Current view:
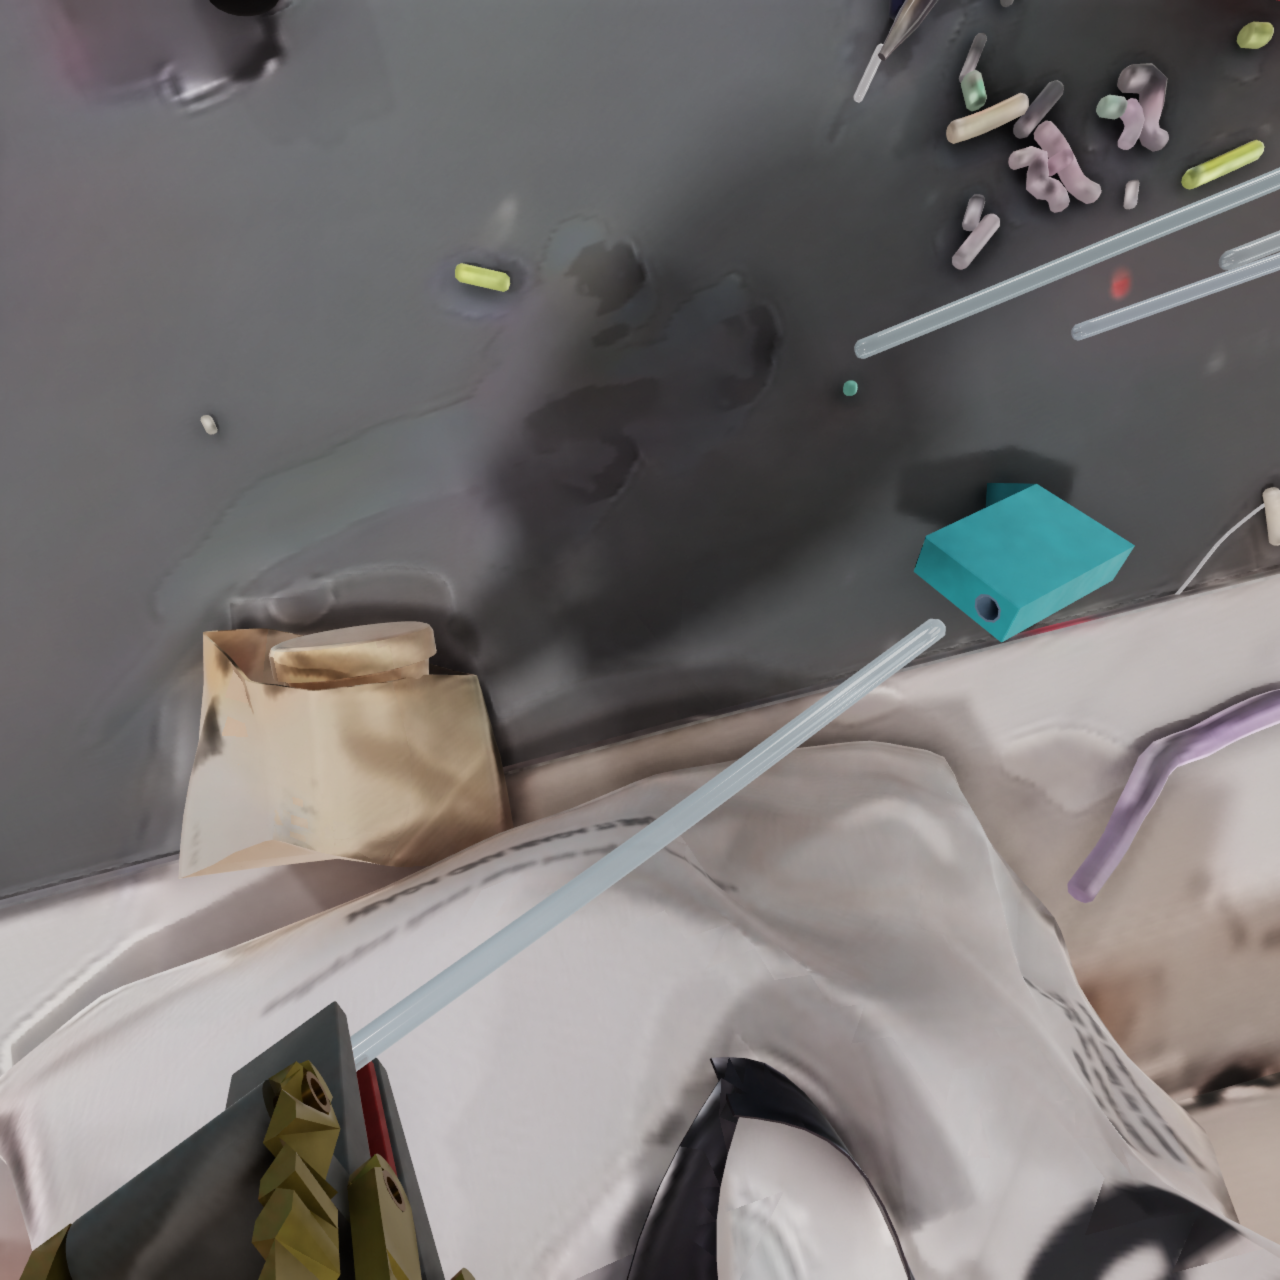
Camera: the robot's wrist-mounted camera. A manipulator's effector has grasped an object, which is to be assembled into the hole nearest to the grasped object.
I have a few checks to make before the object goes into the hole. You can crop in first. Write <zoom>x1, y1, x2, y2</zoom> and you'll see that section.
<zoom>820, 500, 1040, 720</zoom>
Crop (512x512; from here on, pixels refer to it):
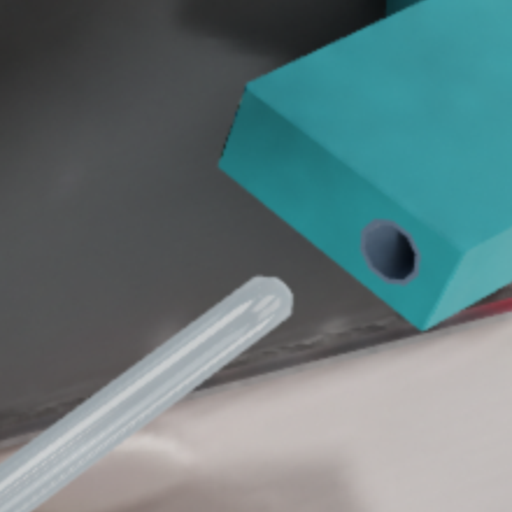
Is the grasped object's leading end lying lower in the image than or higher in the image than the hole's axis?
higher
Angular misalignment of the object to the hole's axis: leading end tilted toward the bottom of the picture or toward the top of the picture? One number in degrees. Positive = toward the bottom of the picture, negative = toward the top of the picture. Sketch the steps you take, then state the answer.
Leading end at [280, 290]
30 mm back along its center line: [123, 407]
If it were straight, that would be at [107, 381]
The difference has a component of 30.4 px toward the bottom of the picture
At about 8.09 px/mm, that's 30.4 / 8.09 = 3.8 mm
Its rear end leans asin(3.8 / 30) = 7° that way, so its leading end points toward the top of the picture
So: -7
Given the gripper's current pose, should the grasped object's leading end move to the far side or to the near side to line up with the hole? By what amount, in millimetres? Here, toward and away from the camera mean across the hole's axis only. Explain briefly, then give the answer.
Leading end at [280, 290], hole at [389, 252]
Gap along the axis ≈ 16.9 mm
Pushed straight in, it lands at [371, 241]
Its miss has a component of 9.5 px to the far side
Scale that way ≈ 5.48 px/mm
Offset = 9.5 / 5.48 = 1.7 mm
So: 1.7 mm to the near side
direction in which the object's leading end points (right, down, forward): [0.80, -0.50, 0.34]
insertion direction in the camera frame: [0.86, -0.39, 0.32]
